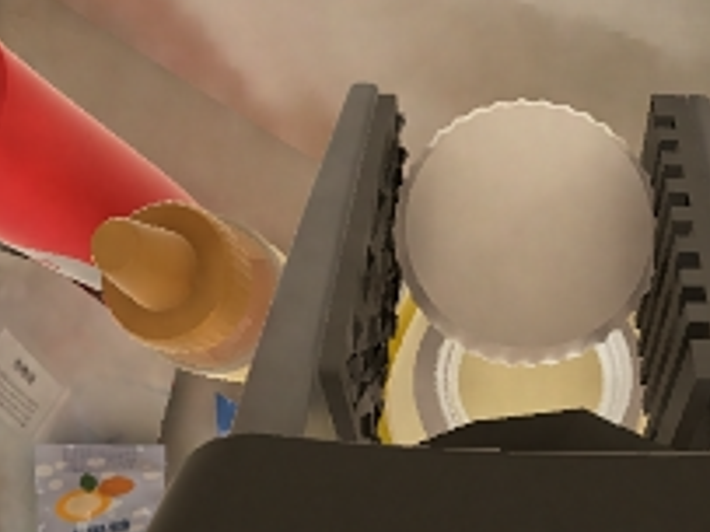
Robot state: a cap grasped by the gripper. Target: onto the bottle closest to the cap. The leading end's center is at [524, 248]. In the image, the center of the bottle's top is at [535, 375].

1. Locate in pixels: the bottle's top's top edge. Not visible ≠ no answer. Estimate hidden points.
[535, 279]
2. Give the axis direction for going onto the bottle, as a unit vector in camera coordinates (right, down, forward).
[-0.03, 0.31, 0.95]
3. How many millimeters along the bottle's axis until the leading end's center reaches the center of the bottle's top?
Hard to tell when looking along the axis: roughly 0 to 6 mm. A look from the side would settle it.
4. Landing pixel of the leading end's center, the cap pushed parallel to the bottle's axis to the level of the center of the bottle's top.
[522, 255]
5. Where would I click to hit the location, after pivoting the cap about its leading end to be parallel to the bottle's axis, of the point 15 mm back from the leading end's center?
[530, 219]
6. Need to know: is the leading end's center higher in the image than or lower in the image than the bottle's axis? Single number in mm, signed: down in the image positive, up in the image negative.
-16
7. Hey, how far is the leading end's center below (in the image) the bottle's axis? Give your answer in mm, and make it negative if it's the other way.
-16
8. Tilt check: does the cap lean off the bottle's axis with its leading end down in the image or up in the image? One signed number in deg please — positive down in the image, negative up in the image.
-2
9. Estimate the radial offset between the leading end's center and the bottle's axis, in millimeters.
16 mm
